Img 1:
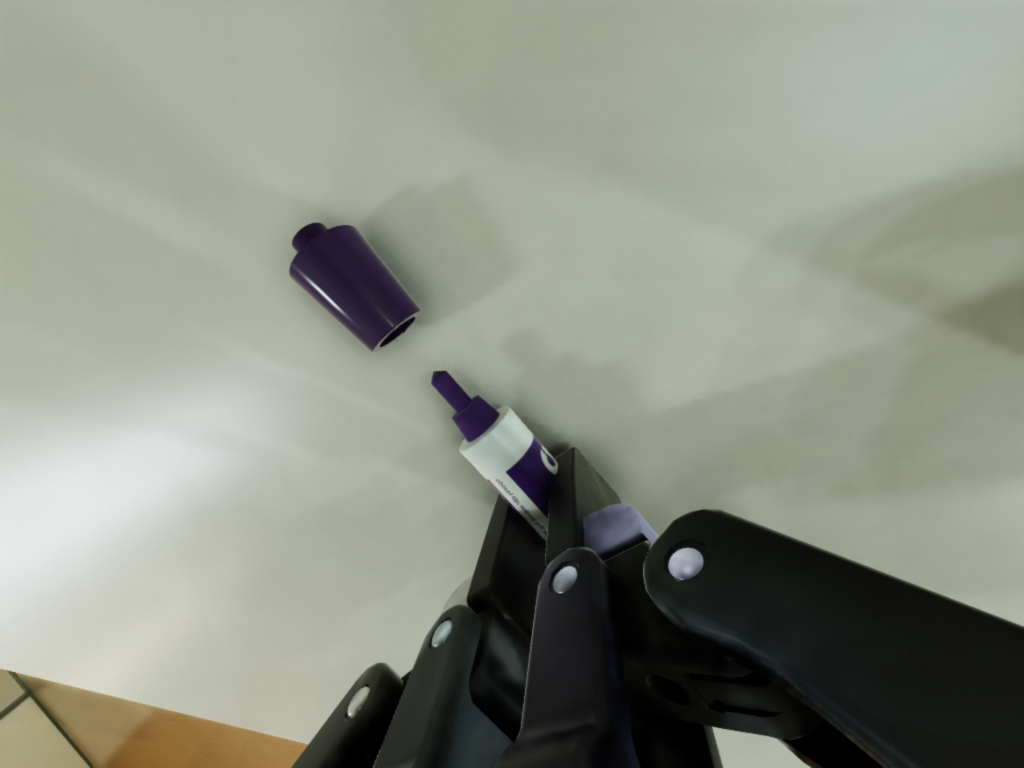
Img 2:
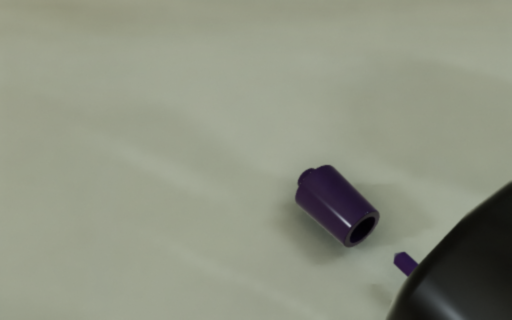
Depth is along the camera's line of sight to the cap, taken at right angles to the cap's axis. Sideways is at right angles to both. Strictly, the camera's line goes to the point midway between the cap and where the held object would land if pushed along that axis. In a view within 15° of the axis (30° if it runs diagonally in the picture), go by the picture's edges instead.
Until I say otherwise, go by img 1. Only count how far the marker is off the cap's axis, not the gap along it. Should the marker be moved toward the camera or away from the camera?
away from the camera

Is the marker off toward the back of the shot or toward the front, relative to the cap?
Toward the front

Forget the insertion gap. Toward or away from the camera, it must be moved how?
Away from the camera
